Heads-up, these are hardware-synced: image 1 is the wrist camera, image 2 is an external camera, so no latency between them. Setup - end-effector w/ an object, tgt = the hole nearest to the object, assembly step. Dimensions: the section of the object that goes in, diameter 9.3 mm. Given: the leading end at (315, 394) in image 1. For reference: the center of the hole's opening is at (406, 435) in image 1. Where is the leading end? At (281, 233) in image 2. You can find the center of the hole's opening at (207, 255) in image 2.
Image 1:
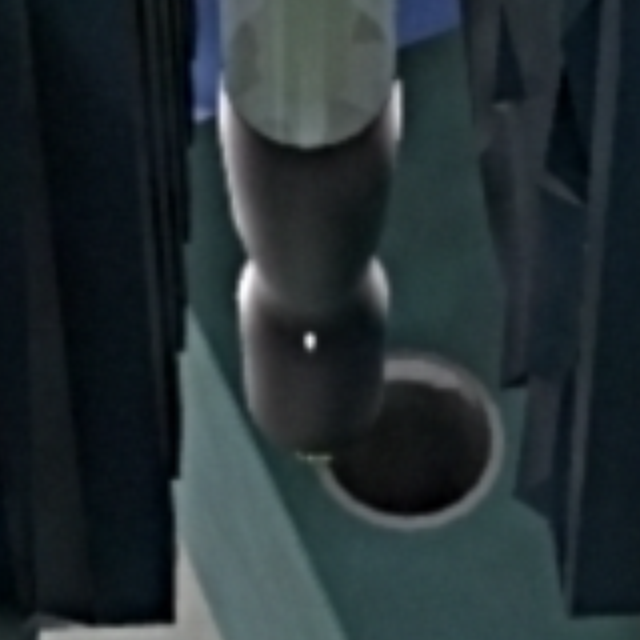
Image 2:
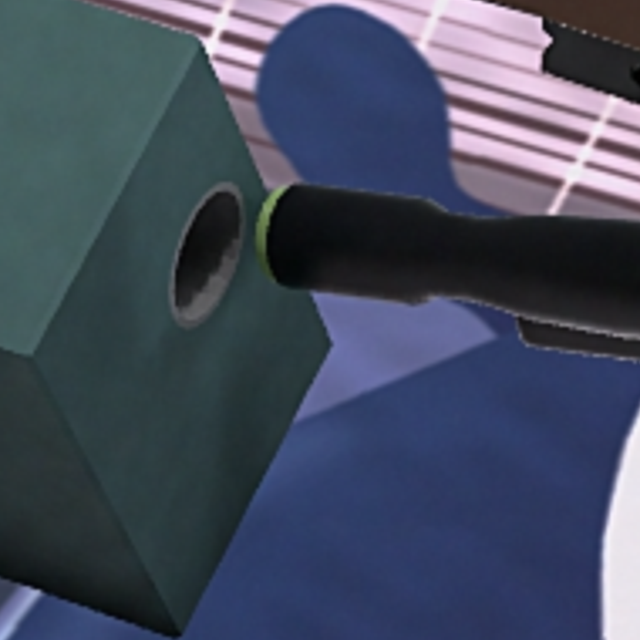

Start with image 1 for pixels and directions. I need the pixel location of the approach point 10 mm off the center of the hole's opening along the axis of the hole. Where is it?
(406, 339)

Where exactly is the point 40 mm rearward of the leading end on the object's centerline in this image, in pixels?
(308, 71)

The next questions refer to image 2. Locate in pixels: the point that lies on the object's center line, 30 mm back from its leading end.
(578, 271)

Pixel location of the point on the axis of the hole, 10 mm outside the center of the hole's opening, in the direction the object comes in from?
(308, 287)

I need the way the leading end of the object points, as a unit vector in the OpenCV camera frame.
[-0.85, -0.10, 0.51]

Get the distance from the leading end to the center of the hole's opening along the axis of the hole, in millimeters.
3.9 mm

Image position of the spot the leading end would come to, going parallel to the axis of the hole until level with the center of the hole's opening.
(242, 221)

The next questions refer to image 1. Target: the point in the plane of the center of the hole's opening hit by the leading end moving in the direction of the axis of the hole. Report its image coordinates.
(316, 430)

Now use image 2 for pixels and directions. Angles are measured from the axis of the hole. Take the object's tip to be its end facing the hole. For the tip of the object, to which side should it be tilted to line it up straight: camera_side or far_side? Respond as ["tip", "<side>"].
["tip", "camera_side"]

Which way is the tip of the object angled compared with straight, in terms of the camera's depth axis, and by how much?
Away from the camera, 9°

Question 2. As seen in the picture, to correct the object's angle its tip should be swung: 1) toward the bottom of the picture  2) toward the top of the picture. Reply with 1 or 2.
2

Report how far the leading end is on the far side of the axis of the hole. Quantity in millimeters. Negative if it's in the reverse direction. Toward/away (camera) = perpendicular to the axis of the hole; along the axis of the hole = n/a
+5.0

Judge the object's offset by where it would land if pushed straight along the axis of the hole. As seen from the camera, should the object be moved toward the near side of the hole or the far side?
near

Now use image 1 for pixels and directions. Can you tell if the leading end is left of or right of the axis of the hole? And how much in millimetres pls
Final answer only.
left, 6.2 mm

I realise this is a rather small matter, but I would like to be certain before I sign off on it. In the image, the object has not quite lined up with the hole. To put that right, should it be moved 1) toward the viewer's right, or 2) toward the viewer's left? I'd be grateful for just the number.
1
